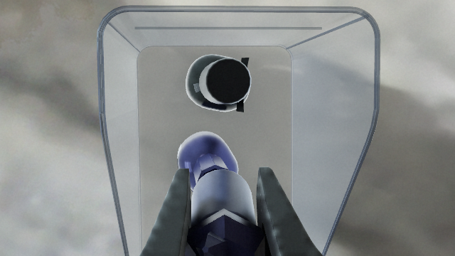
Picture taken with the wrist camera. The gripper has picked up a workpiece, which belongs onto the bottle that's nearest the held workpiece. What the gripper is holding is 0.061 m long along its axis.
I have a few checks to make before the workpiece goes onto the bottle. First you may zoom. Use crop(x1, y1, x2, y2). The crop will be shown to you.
crop(140, 96, 300, 256)
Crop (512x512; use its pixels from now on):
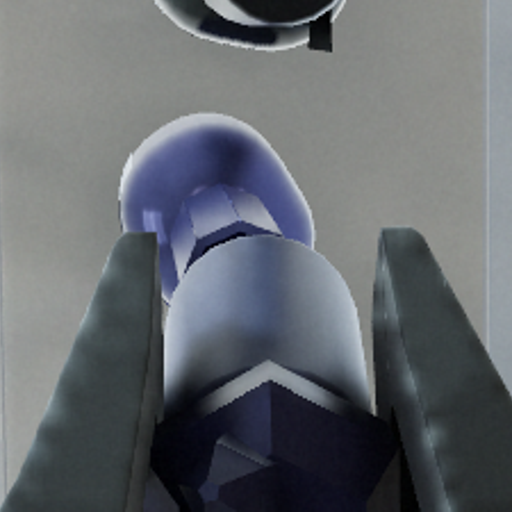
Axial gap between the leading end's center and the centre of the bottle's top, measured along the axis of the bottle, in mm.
Can't tell exactly when looking along the axis: roughly 27 to 49 mm. A side view would help.
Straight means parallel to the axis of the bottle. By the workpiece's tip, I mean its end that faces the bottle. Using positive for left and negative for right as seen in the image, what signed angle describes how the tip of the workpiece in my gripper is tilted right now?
-4°
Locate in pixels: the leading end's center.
[261, 325]
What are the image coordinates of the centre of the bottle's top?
[241, 281]
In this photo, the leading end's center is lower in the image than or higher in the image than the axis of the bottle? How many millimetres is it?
higher, 1.8 mm
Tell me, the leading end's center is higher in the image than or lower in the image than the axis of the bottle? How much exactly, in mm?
higher, 1.8 mm
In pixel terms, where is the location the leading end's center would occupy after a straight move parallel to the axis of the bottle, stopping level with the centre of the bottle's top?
[239, 267]
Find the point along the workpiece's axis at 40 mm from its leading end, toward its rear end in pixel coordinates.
[269, 473]
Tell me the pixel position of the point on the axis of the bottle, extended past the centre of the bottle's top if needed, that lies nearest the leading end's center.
[263, 341]
